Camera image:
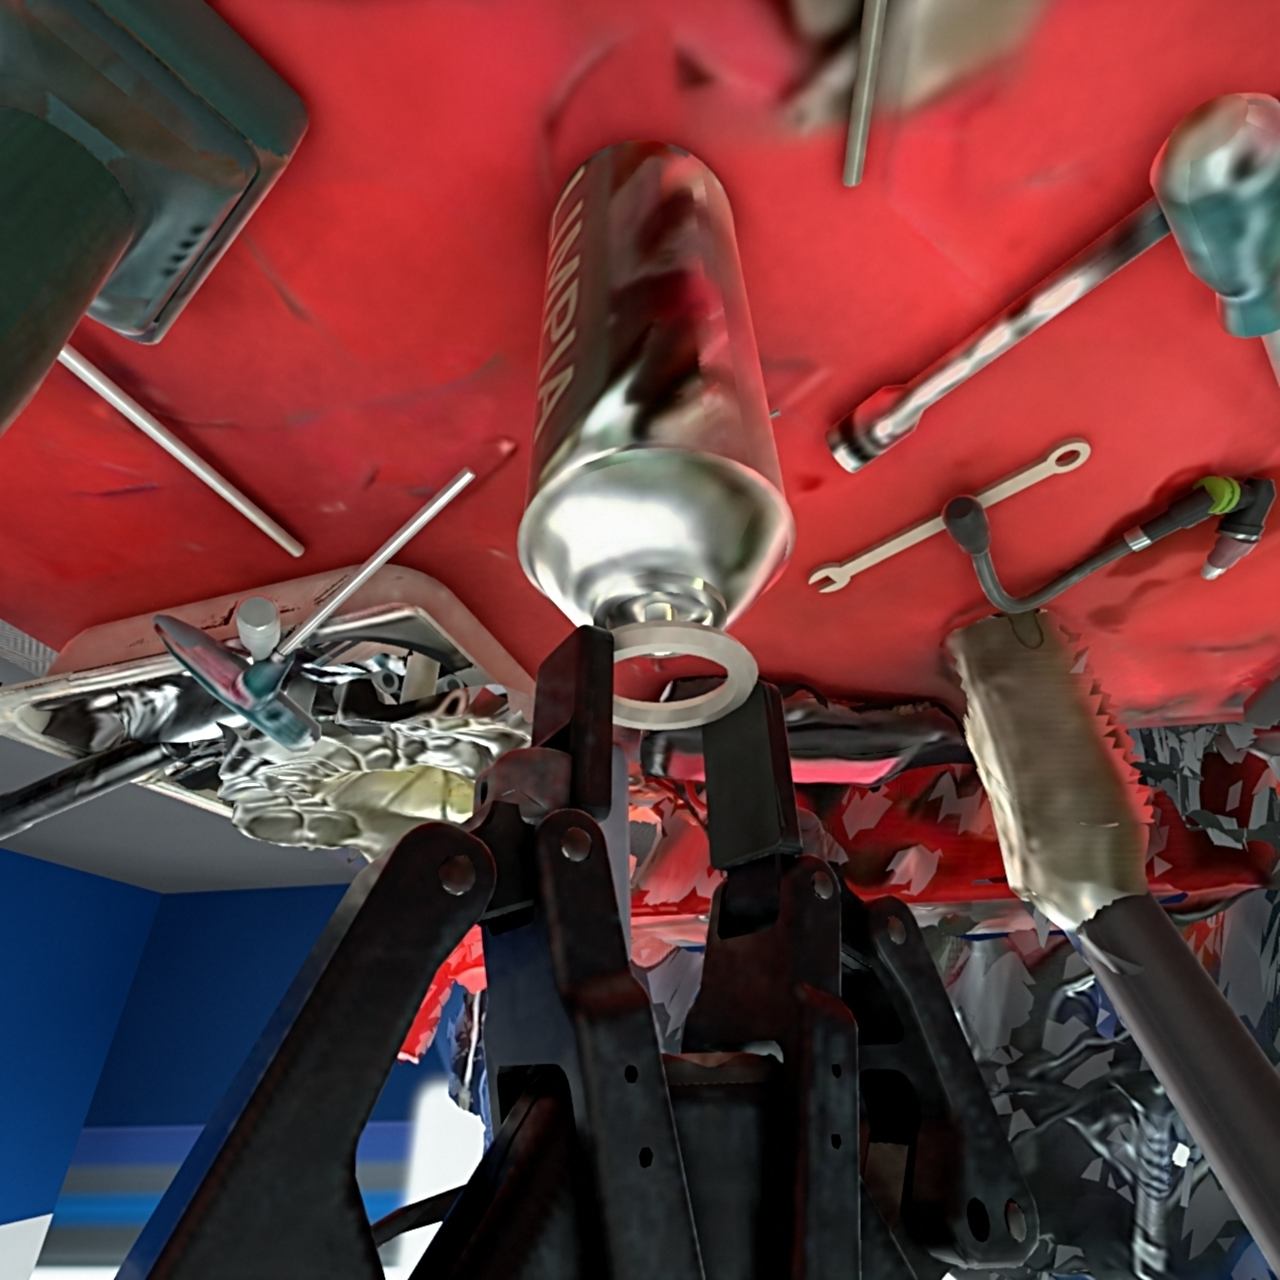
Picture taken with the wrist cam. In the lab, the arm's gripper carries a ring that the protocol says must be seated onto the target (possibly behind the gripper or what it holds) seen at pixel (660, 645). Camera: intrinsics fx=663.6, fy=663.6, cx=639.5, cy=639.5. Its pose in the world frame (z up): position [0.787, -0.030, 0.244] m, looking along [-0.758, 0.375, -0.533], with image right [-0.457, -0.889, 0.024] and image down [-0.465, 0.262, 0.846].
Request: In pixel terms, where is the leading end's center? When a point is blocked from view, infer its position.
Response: (662, 669)
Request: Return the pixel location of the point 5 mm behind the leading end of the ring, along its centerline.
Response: (663, 689)
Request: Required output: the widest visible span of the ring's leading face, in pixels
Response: 181 px
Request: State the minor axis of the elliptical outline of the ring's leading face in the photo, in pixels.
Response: 93 px
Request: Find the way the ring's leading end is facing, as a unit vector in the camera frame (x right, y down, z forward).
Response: [-0.01, -0.84, 0.55]
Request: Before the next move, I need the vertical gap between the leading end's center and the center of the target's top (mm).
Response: 3.8 mm
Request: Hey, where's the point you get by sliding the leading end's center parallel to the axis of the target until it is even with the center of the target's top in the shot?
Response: (661, 654)
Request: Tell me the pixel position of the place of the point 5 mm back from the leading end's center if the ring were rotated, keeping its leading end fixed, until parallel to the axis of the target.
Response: (663, 689)
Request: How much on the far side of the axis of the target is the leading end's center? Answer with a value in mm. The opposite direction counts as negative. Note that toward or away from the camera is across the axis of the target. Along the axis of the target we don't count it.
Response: 3.9
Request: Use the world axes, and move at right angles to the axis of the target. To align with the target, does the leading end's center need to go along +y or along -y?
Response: -y
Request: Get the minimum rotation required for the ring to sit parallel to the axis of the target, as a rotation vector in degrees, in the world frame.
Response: [0, -1, 0]
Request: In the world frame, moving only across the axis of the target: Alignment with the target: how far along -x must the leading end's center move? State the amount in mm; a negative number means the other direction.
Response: -3.6
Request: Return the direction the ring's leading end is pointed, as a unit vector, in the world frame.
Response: [-0.02, 0.00, -1.00]
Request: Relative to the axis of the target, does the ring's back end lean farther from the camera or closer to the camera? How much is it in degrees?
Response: closer, 1°
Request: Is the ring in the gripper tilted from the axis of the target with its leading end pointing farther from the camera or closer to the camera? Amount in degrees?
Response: farther, 1°
